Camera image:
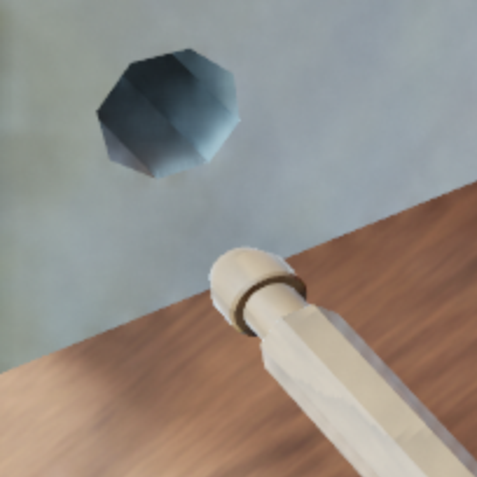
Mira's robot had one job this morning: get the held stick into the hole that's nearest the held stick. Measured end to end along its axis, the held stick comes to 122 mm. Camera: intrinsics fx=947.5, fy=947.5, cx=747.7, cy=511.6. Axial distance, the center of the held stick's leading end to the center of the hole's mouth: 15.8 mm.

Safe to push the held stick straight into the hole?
No. Tilt the held stick's tail end 6° to the far side, pivoting on its leading end. Shift the held stick 6.2 mm right and 2.9 mm to the near side. Then guide it straight in.
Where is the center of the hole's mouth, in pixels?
(172, 116)
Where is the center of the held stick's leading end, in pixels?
(237, 269)
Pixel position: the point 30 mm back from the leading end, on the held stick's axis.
(417, 466)
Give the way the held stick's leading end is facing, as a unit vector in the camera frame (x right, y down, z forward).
[-0.69, -0.68, 0.25]
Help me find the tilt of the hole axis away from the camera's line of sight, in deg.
46°
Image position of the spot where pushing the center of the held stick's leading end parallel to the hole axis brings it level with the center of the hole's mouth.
(141, 171)
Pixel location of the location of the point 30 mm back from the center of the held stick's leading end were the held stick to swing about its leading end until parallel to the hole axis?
(433, 470)
